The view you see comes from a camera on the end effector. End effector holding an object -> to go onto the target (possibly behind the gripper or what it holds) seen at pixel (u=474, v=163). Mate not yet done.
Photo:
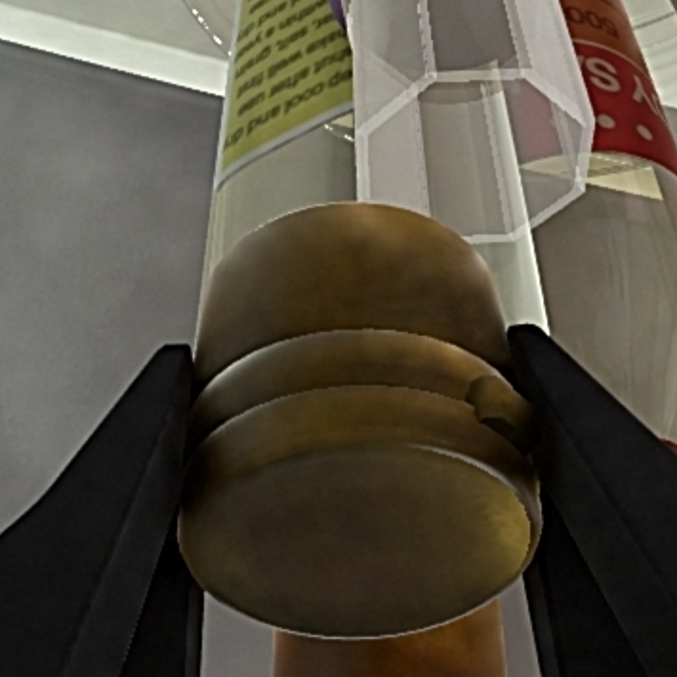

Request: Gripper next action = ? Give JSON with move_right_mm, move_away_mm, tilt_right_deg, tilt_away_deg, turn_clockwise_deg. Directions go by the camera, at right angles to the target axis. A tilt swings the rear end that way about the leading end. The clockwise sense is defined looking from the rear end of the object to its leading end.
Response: {"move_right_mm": 15.3, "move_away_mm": -13.0, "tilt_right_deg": -2, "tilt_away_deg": 9, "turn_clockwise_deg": 0}
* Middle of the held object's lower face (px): (350, 318)
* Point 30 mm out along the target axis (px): (505, 382)
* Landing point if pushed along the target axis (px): (349, 252)
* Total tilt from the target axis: 9 degrees
